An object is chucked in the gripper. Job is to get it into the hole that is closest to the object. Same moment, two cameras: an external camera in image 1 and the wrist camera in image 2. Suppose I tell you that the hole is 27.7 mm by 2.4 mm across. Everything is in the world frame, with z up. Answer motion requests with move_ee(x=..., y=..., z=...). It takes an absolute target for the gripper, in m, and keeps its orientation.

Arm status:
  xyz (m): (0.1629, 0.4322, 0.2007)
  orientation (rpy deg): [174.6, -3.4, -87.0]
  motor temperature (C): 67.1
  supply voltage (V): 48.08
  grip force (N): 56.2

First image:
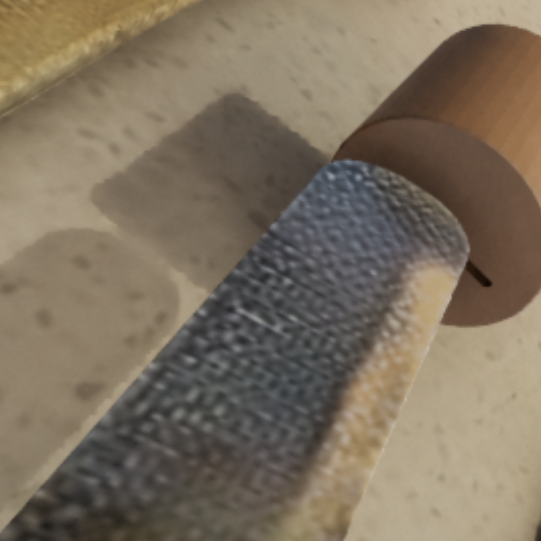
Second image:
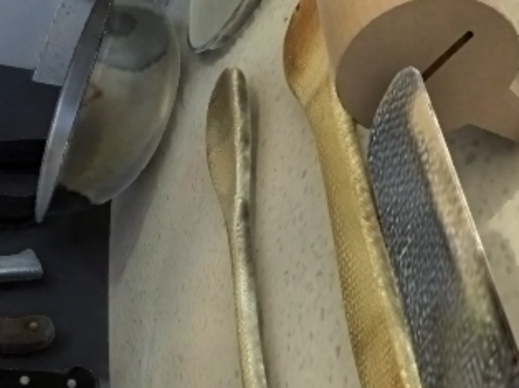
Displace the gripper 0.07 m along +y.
move_ee(x=0.1629, y=0.5022, z=0.2007)
